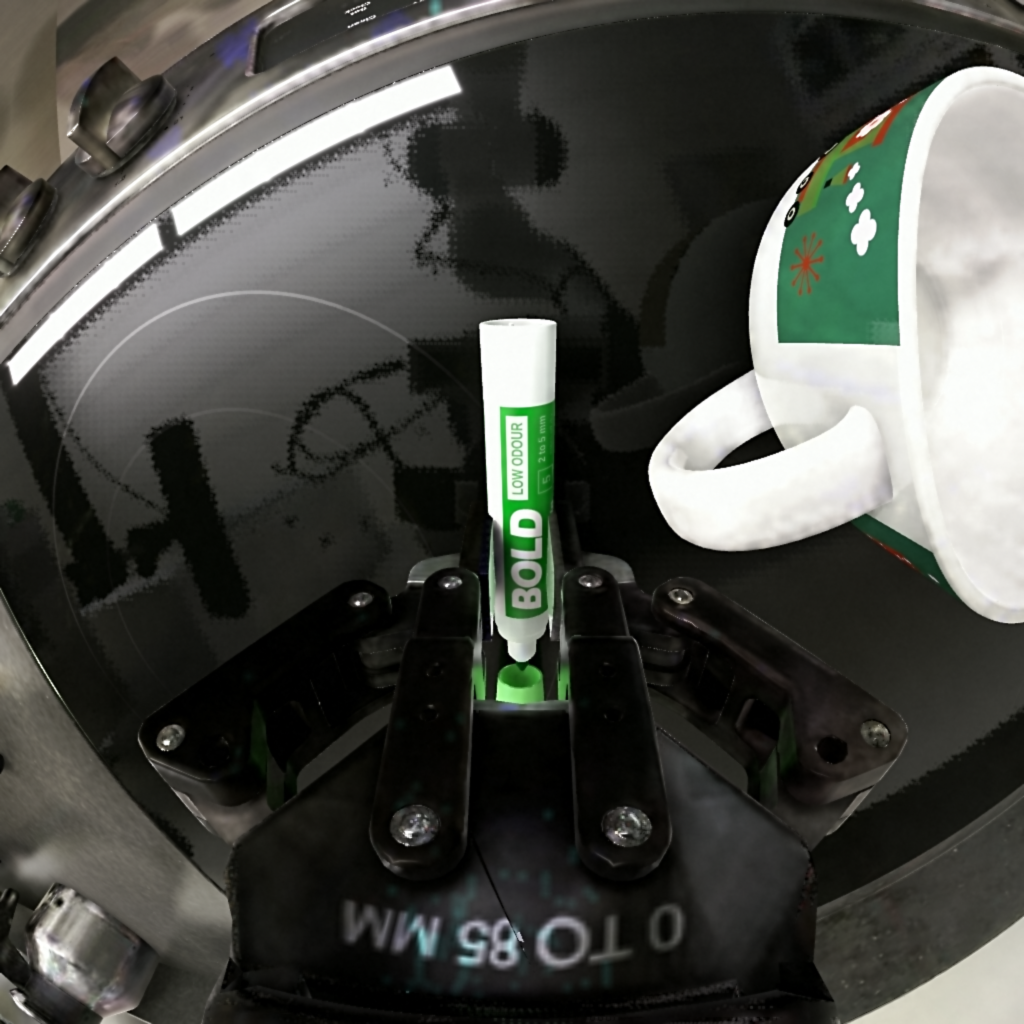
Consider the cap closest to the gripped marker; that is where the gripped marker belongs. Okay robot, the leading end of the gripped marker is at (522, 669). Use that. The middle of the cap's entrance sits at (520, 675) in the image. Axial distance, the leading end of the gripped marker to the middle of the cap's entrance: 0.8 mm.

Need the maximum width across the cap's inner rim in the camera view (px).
41 px
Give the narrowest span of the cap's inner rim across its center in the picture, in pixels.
23 px
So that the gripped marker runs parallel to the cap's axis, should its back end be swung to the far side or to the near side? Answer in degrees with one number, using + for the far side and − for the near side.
10
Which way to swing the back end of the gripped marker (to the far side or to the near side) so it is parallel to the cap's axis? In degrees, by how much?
far side, 10°
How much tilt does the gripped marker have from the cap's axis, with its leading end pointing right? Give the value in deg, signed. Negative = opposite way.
0
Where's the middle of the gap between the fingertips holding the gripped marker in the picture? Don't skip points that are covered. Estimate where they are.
(521, 530)
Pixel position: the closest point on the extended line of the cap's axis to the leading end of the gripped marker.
(520, 673)
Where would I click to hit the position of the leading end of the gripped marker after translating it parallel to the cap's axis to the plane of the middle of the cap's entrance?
(522, 671)
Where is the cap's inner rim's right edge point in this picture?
(540, 675)
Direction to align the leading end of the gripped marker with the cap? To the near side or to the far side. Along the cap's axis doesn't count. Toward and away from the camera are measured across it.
near side
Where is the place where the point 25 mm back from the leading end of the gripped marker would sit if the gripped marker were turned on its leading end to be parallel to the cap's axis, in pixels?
(522, 605)
